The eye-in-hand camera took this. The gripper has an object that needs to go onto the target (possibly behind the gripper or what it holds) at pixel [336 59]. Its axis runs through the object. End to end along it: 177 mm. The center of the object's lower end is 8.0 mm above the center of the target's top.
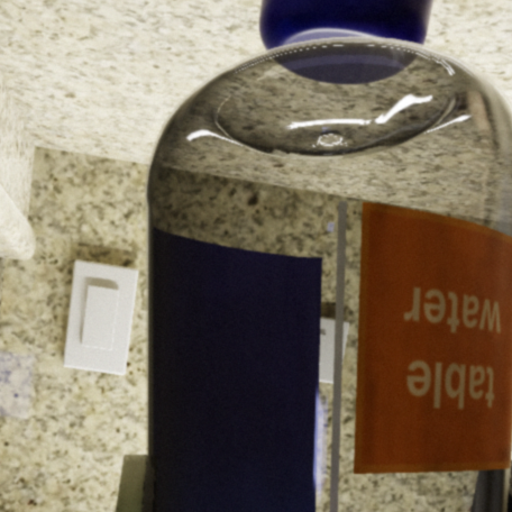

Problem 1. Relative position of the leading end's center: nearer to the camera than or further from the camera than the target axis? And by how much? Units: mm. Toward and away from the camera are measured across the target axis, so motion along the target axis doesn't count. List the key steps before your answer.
Leading end at (331, 104), target at (336, 59)
Gap along the axis ≈ 8.0 mm
Pushed straight on, it lands at (339, 58)
Its miss has a component of 0.3 px nearer to the camera
Scale that way ≈ 2.45 px/mm
Offset = 0.3 / 2.45 = 0.1 mm
So: 0.1 mm nearer

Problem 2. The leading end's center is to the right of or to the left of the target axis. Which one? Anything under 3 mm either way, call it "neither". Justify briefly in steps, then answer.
Leading end at (331, 104), target at (336, 59)
Gap along the axis ≈ 8.0 mm
Pushed straight on, it lands at (339, 58)
Its miss has a component of 2.3 px to the right
Scale that way ≈ 5.43 px/mm
Offset = 2.3 / 5.43 = 0.4 mm
So: neither

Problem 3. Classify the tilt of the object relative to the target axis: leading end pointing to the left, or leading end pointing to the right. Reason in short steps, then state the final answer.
Leading end at (331, 104)
50 mm back along its center line: (323, 377)
If it were straight, that would be at (288, 375)
The difference has a component of 35.3 px to the right
At about 5.13 px/mm, that's 35.3 / 5.13 = 6.9 mm
Its rear end leans asin(6.9 / 50) = 8° that way, so its leading end points to the left
So: Left

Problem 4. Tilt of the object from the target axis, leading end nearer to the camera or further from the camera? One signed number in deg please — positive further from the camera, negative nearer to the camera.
+1
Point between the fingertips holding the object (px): (307, 488)
